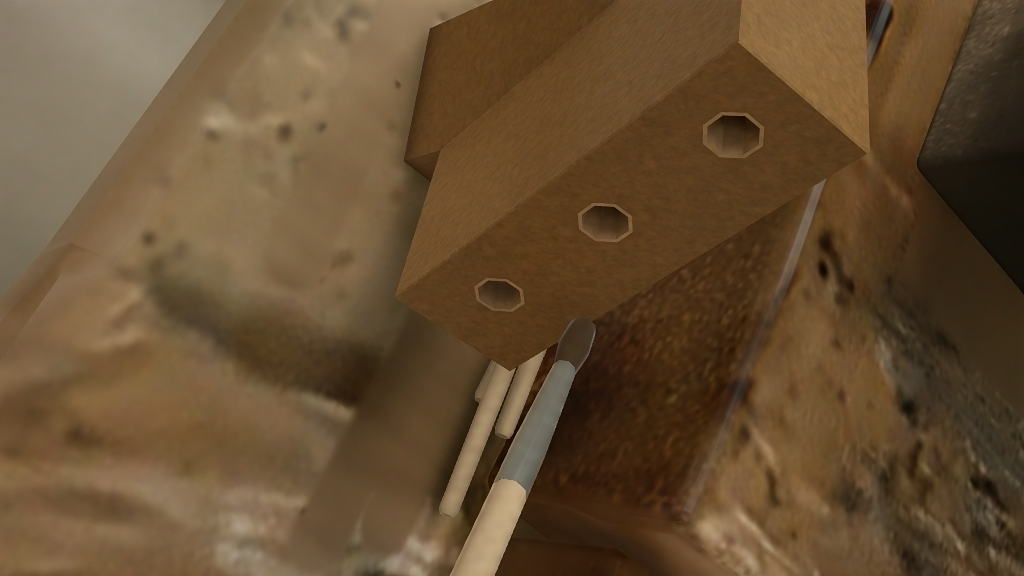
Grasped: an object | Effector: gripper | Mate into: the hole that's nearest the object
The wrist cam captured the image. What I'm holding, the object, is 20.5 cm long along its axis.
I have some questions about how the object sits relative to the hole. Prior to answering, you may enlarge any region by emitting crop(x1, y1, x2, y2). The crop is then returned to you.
crop(480, 140, 740, 400)
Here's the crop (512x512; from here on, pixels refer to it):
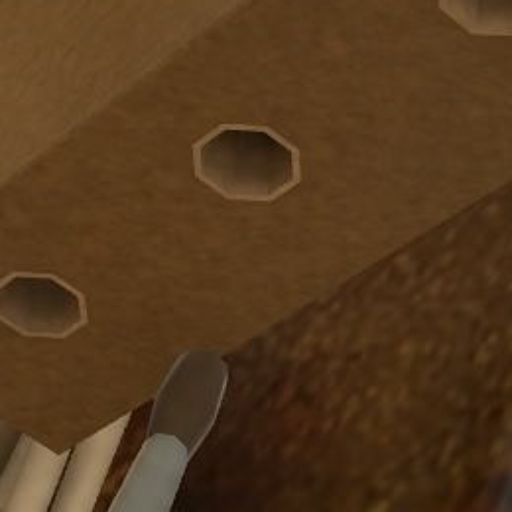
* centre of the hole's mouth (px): (246, 163)
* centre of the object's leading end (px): (212, 348)
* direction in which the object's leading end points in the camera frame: [0.29, -0.53, 0.79]
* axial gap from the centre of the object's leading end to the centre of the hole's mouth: 27 mm
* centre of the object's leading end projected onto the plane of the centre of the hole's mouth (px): (243, 163)
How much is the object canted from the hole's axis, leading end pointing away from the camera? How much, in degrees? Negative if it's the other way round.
14.3
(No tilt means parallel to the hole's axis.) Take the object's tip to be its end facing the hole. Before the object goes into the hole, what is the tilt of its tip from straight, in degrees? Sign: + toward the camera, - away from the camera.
-14.3°
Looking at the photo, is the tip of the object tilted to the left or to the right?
To the right.
